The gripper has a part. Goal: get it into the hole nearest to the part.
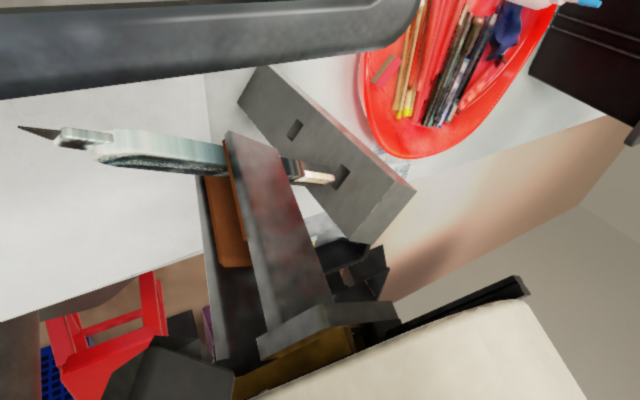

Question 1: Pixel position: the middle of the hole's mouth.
(339, 177)
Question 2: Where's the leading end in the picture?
(325, 177)
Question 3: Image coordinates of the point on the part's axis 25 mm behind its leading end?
(299, 174)
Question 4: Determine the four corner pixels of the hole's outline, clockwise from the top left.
(341, 162), (350, 172), (336, 191), (327, 182)
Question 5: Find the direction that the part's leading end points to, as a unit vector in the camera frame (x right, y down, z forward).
[0.59, 0.03, 0.81]
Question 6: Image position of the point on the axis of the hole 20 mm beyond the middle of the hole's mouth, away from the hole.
(316, 168)
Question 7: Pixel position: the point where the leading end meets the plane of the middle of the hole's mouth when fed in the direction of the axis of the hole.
(327, 178)
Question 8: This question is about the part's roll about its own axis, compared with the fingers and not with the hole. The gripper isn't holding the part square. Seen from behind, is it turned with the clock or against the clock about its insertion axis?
It's turned with the clock.
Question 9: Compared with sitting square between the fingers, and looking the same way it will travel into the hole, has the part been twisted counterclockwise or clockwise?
clockwise
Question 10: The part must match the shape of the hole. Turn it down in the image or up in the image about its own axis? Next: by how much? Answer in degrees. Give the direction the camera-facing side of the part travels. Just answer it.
33° up
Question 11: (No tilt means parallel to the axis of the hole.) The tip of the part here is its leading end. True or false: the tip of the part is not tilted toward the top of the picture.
False
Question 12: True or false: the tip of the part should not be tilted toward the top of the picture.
True
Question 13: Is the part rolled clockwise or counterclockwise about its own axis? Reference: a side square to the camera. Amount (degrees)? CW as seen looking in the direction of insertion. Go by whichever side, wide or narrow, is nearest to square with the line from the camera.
26° counterclockwise
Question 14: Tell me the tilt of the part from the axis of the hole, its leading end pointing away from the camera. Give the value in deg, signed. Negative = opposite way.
8
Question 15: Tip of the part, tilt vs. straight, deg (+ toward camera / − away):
-8°
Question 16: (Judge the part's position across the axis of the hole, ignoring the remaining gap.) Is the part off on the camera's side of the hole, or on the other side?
the other side
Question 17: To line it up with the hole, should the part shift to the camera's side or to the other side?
the camera's side
